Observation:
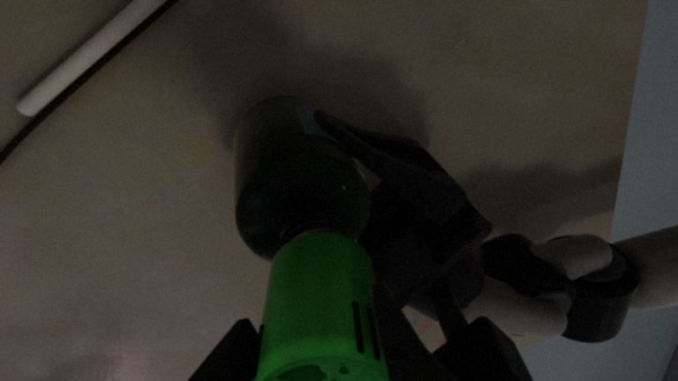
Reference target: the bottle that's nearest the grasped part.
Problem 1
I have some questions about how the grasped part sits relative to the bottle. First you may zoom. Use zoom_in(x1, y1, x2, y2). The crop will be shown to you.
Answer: zoom_in(220, 161, 440, 381)
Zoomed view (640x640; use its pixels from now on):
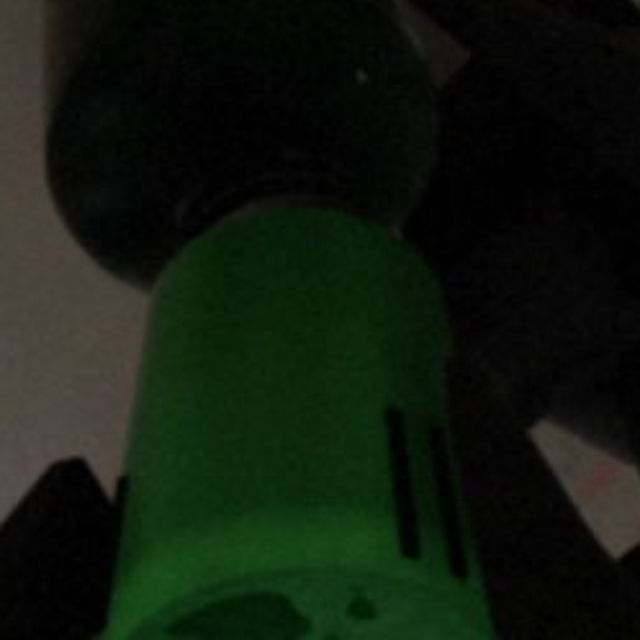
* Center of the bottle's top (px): (284, 273)
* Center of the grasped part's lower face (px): (296, 326)
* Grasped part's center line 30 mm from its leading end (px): (301, 541)
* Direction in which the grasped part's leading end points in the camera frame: [-0.06, -0.50, 0.87]
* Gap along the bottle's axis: 10.9 mm
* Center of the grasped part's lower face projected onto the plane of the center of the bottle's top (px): (279, 266)
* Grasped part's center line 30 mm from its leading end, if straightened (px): (357, 545)
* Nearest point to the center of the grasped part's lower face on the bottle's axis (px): (301, 334)

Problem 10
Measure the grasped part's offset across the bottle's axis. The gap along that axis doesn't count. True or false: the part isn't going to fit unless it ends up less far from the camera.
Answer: False

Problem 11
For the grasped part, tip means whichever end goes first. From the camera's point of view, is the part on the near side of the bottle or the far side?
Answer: The near side.

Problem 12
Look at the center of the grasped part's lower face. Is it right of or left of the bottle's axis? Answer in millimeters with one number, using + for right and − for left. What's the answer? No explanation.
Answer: -0.3

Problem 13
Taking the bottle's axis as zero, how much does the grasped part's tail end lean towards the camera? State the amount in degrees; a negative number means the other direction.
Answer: 5.6

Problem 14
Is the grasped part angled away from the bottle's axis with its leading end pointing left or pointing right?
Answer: Right
